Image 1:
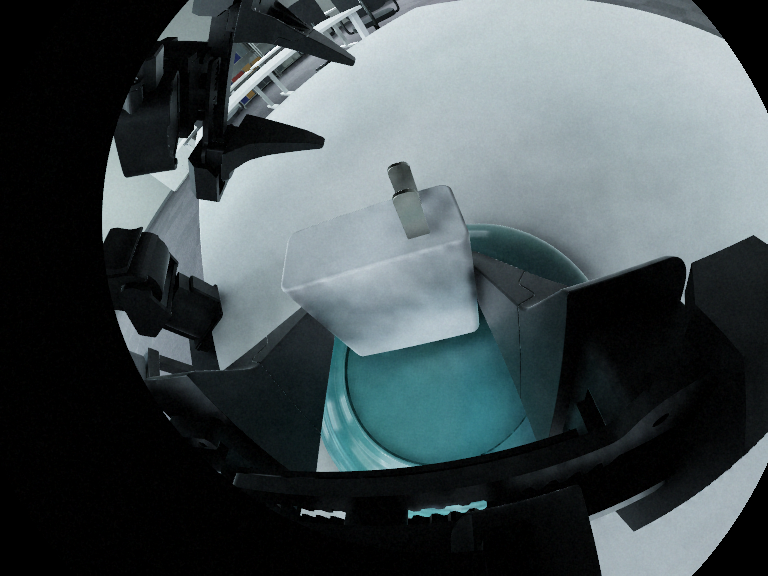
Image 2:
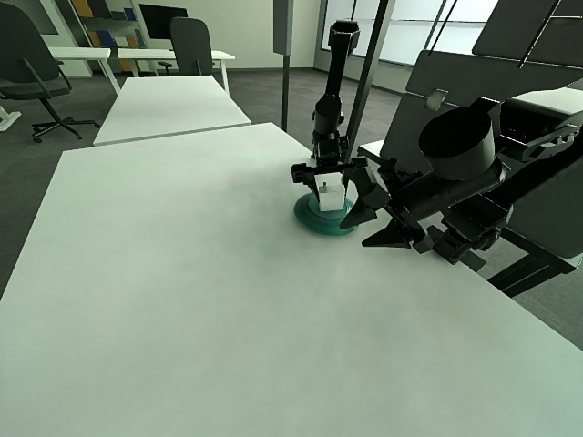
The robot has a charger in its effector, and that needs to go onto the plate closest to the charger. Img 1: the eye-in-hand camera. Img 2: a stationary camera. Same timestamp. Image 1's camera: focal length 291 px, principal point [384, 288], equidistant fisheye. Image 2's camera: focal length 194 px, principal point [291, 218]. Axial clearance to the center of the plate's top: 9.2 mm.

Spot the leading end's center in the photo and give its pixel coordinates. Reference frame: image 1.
[413, 320]
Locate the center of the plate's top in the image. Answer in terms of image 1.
[437, 356]
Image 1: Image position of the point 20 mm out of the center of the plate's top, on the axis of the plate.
[421, 346]
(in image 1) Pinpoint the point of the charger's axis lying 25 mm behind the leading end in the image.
[398, 294]
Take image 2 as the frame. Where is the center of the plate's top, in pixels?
[327, 205]
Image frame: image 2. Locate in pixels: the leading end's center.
[330, 207]
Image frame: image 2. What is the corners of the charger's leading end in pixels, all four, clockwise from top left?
[318, 204], [341, 202], [343, 209], [320, 211]
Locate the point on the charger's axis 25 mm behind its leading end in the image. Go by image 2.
[331, 199]
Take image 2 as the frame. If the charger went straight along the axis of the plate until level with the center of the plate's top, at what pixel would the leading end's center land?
[330, 209]
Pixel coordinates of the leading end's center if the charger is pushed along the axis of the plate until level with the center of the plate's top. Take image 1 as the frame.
[420, 326]
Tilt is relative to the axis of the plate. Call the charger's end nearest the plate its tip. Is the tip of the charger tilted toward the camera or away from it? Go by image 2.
away
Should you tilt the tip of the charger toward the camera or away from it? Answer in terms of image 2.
toward
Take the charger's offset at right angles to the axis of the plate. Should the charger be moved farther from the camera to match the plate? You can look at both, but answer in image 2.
Yes
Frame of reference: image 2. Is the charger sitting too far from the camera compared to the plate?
No
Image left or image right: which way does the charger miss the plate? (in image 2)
Image right
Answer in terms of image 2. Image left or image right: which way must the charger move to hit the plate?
Image left
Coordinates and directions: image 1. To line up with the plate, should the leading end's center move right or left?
Right
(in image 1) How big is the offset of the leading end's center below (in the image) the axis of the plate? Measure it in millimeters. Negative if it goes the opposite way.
-16.4
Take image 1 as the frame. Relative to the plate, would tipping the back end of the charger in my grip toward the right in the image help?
No
